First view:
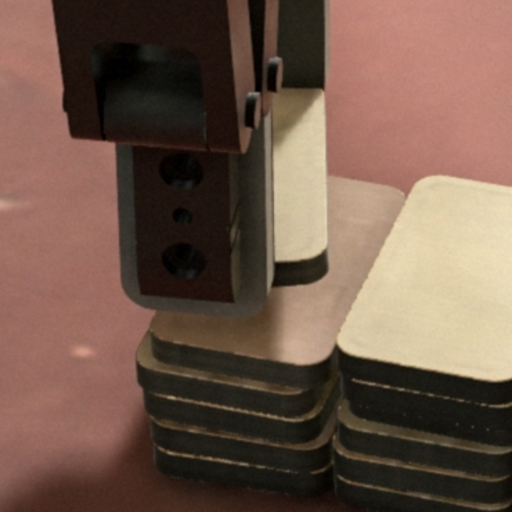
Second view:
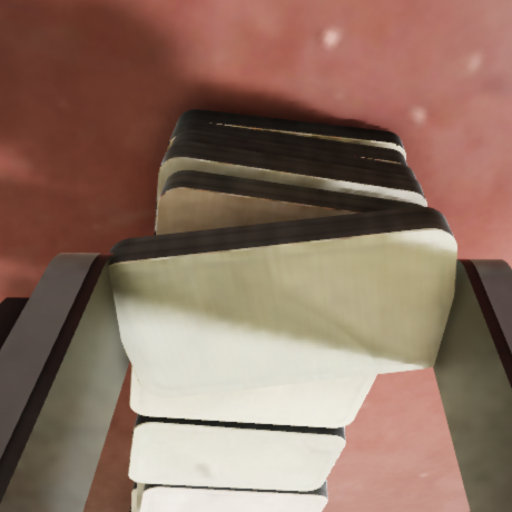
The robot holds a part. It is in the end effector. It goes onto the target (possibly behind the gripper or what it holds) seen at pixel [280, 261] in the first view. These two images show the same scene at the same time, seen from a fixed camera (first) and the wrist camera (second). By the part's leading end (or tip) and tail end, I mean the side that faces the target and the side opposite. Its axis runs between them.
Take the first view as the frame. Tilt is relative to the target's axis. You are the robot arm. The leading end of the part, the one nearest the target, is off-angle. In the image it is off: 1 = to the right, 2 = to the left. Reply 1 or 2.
1
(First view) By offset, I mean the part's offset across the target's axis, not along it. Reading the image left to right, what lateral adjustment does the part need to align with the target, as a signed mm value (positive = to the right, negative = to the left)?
+7 mm
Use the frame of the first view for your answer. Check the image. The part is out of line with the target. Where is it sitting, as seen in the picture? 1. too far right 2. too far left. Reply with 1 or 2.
2
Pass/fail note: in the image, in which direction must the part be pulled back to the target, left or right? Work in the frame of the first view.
Right
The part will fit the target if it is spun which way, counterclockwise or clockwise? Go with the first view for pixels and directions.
clockwise
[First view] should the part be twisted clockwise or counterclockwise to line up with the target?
clockwise
